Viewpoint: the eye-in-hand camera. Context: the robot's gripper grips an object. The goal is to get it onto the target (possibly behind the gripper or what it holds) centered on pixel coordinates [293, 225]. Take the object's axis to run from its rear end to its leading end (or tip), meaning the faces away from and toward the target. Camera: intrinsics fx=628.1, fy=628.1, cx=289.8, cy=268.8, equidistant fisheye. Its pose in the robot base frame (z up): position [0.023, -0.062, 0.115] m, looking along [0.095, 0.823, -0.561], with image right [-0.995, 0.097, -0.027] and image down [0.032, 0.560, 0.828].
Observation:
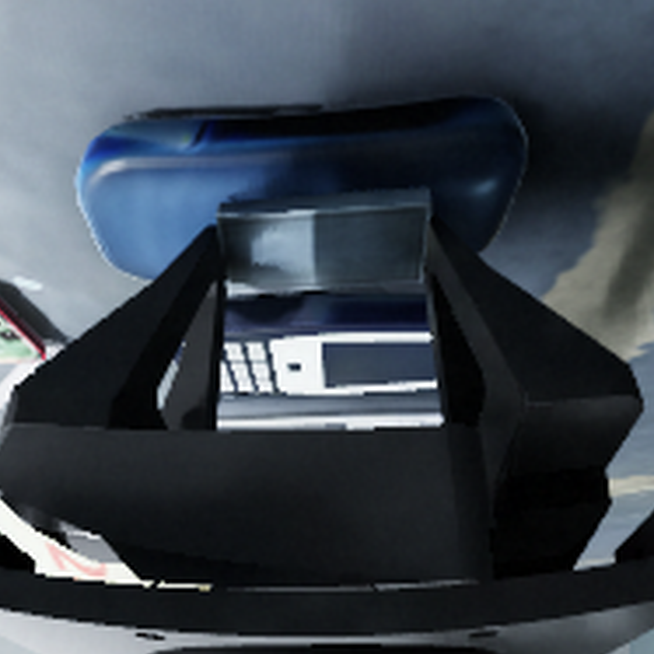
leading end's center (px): [321, 236]
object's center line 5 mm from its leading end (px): [321, 251]
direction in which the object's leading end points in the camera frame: [0.03, -0.76, 0.64]
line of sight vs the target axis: 52°
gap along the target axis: 3 mm
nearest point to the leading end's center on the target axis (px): [293, 235]
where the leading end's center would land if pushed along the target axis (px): [321, 227]
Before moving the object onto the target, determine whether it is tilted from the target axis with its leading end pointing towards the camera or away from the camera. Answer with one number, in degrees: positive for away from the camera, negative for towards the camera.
6
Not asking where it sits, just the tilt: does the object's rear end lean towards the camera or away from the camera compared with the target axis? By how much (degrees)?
towards, 6°
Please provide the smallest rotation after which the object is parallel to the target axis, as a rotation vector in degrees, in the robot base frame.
[-6, 1, 0]
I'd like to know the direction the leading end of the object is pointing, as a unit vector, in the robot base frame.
[0.01, 0.10, -0.99]
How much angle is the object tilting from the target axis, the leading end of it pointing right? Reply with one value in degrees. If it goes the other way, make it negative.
0
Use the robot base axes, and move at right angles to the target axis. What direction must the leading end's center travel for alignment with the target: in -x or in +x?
+x
